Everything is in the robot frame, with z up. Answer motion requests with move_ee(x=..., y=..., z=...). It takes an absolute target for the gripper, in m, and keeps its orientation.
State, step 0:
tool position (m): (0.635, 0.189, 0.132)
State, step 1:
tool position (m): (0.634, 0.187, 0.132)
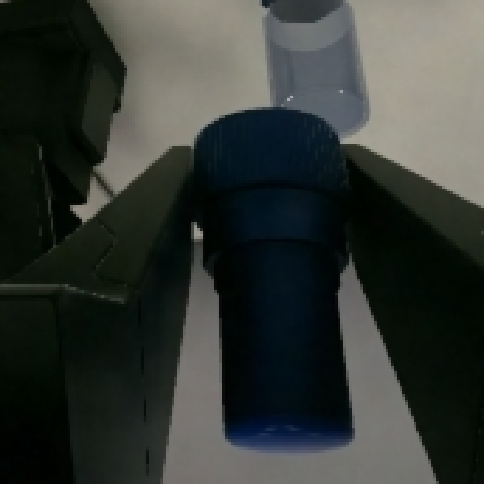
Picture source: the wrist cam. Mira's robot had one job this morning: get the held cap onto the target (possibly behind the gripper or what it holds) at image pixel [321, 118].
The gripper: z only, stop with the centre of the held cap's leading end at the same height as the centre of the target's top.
move_ee(x=0.634, y=0.187, z=0.120)
